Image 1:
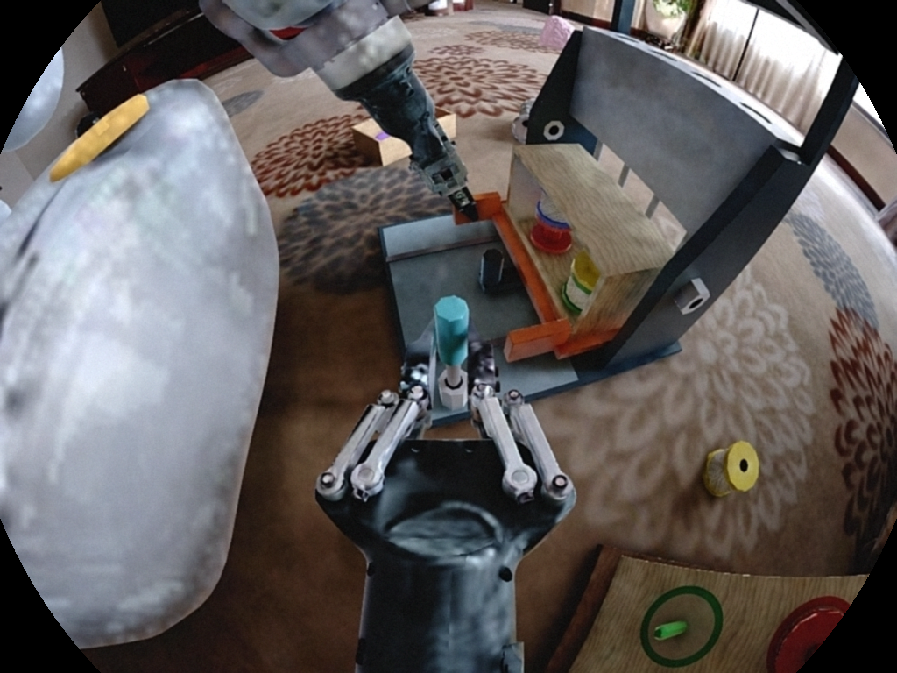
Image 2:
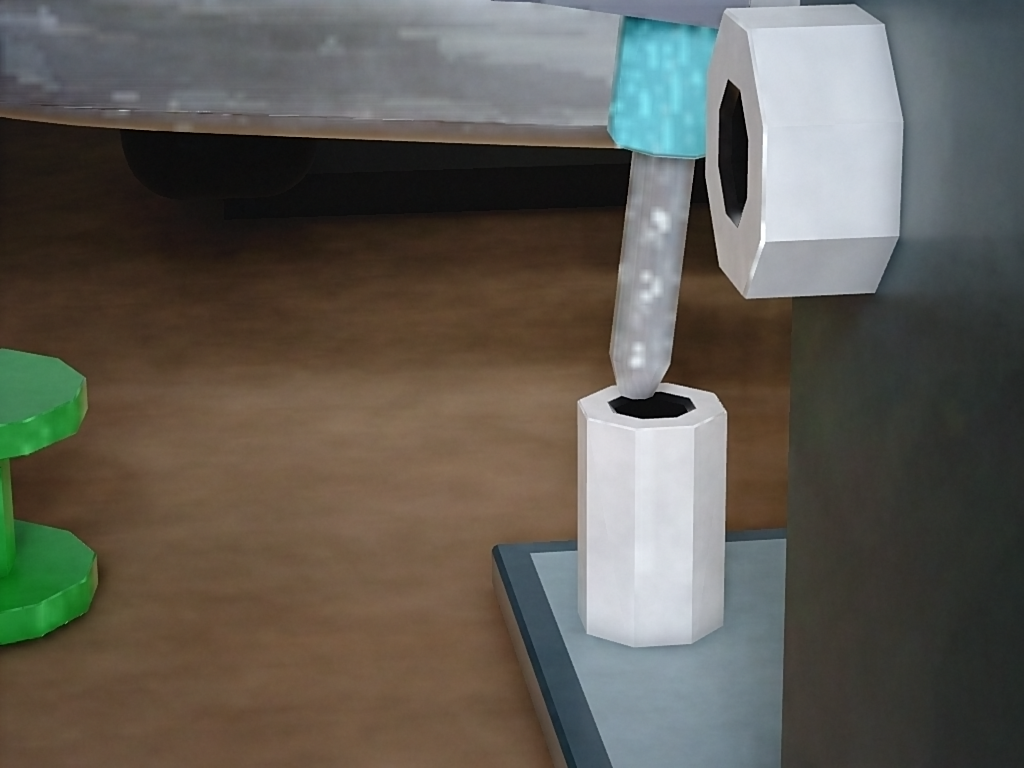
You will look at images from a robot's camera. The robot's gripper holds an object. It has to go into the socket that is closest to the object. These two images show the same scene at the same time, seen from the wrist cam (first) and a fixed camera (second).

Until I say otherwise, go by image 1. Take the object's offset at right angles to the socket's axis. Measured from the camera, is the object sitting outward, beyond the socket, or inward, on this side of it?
Inward

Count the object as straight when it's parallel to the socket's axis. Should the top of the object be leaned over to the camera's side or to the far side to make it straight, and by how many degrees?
To the camera's side, 6 degrees.
